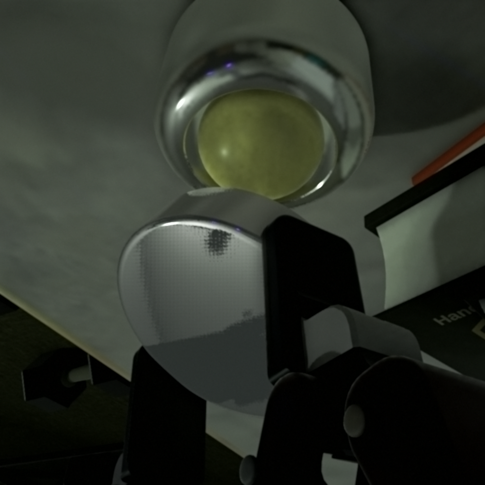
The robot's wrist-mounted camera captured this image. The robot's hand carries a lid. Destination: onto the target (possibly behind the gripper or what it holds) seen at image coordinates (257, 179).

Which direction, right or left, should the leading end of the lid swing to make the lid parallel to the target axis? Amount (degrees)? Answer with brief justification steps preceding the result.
Leading end at [245, 293]
10 mm back along its center line: [228, 315]
If it were straight, that would be at [242, 325]
The difference has a component of 14.9 px left
At about 3.89 px/mm, that's 14.9 / 3.89 = 3.8 mm
Its back end leans asin(3.8 / 10) = 22° that way, so its leading end points right
So: left, 22°
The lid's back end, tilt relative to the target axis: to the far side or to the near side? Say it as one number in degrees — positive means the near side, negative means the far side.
15
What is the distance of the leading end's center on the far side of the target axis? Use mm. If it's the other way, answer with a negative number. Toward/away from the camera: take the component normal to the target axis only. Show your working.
Leading end at [245, 293], target at [257, 179]
Gap along the axis ≈ 41.5 mm
Pushed straight on, it lands at [255, 183]
Its miss has a component of 3.6 px to the far side
Scale that way ≈ 2.25 px/mm
Offset = 3.6 / 2.25 = 1.6 mm
So: 1.6
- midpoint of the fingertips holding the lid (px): [227, 284]
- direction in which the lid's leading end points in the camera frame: [0.44, -0.51, 0.74]
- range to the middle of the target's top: 17.4 cm
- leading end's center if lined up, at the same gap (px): [247, 290]
